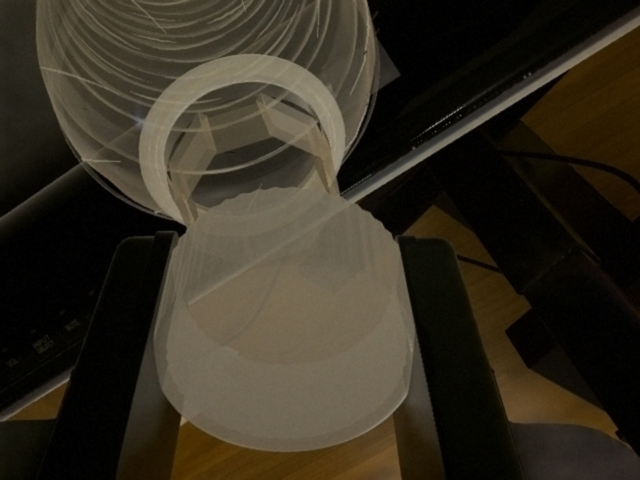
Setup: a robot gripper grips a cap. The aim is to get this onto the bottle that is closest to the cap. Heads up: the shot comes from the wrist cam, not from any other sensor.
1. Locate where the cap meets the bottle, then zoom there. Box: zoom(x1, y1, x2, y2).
zoom(40, 40, 410, 410)
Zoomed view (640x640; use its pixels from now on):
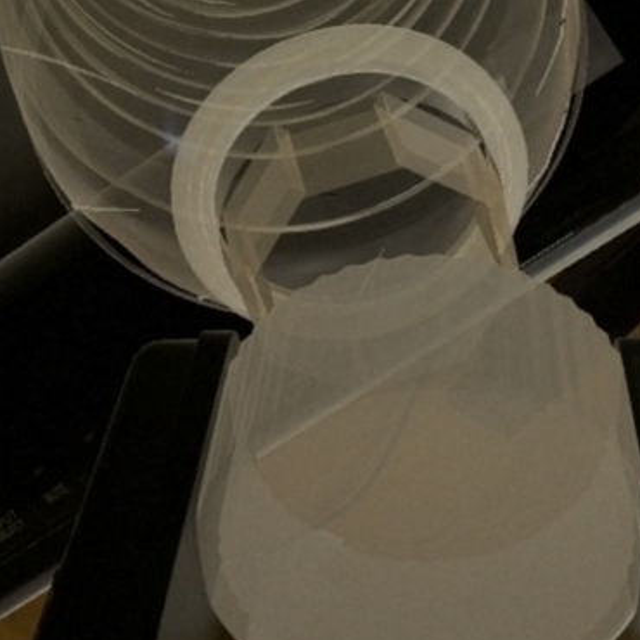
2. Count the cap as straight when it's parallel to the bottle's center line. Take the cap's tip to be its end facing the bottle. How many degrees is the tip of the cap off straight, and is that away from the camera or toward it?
7.5°, away from the camera
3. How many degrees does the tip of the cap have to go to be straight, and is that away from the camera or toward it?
7.5°, toward the camera
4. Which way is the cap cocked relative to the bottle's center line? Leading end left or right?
right
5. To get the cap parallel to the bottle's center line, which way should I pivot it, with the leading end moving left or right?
left
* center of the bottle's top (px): (382, 280)
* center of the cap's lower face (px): (428, 431)
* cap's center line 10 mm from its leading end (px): (428, 530)
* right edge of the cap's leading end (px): (633, 389)
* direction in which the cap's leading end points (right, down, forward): [-0.03, -0.57, 0.82]
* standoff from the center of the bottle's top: 1.82 cm
